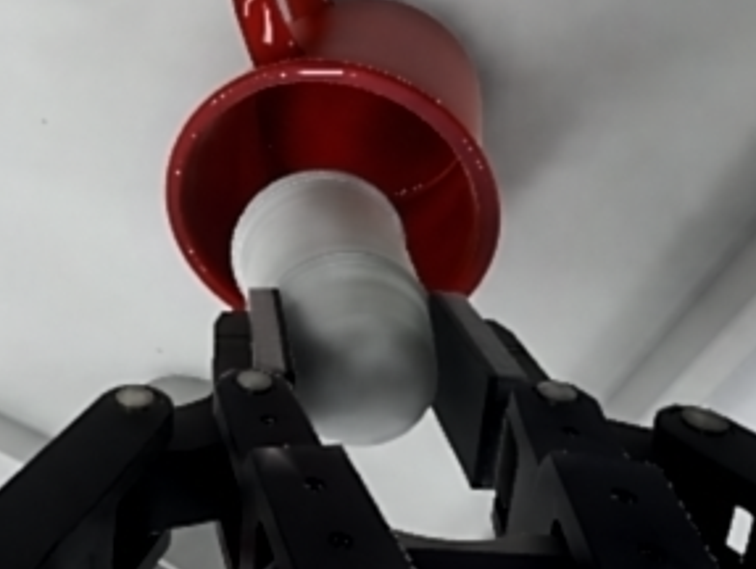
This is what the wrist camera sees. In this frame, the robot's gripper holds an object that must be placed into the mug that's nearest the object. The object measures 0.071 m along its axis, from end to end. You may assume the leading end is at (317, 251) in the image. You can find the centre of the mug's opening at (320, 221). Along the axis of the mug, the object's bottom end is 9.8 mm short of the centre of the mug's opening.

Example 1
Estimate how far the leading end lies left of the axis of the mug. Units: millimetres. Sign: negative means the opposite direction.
-2

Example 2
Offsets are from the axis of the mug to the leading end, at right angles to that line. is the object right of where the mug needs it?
yes

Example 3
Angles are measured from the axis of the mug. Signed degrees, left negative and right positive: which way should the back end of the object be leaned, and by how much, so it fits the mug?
-14°

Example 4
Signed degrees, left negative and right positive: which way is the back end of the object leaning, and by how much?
+14°

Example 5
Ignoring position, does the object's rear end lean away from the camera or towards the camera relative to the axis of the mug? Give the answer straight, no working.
Towards

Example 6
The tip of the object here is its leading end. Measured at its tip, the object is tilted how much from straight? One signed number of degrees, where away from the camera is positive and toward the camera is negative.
+18°

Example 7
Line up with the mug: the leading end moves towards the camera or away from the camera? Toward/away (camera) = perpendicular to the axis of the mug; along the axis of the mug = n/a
Towards

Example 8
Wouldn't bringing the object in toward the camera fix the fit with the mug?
Yes
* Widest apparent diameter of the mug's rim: 306 px
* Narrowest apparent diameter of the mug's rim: 249 px
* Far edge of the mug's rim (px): (282, 327)
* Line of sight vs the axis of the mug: 33°
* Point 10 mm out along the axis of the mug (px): (313, 240)
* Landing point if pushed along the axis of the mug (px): (324, 232)
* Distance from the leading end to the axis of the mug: 4 mm
